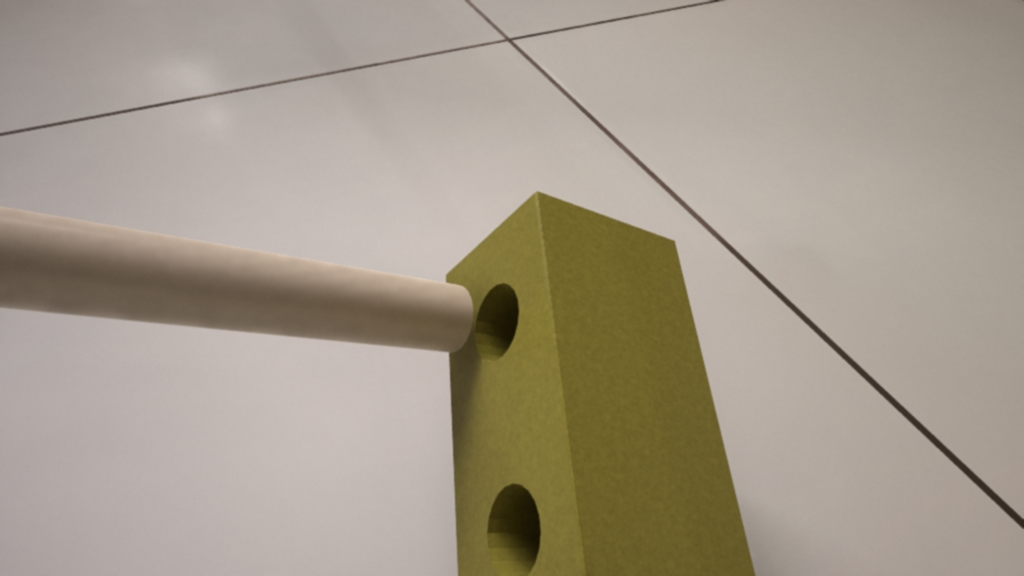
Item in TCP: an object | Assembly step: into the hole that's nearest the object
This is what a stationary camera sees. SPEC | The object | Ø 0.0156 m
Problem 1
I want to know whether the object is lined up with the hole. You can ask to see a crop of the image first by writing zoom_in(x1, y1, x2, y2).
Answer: zoom_in(260, 130, 630, 500)
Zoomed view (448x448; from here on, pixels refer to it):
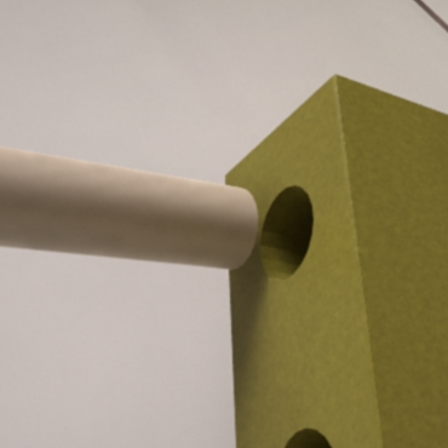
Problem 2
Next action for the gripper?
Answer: Swing the object's back end 4° up in the image and 4° farther from the camera, pivoting on its leading end. Shift the object 1.2 mm up in the image and 11.2 mm closer to the camera. Then guide it straight in.
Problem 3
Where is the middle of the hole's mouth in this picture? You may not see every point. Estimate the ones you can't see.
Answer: [285, 232]
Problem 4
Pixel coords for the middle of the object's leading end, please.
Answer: [235, 228]
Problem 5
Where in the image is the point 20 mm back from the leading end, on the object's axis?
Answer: [139, 215]
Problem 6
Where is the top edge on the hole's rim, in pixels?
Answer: [296, 185]
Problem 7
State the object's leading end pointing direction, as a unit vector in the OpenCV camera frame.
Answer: [0.79, 0.14, 0.59]
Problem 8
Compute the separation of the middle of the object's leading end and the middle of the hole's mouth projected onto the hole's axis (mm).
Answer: 4.5
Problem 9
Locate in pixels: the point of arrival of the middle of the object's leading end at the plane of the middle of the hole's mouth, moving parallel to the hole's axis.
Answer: [255, 232]
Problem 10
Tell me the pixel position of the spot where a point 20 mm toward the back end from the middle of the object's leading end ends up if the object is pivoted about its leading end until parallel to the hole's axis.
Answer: [137, 207]
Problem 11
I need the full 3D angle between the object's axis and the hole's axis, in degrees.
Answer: 6
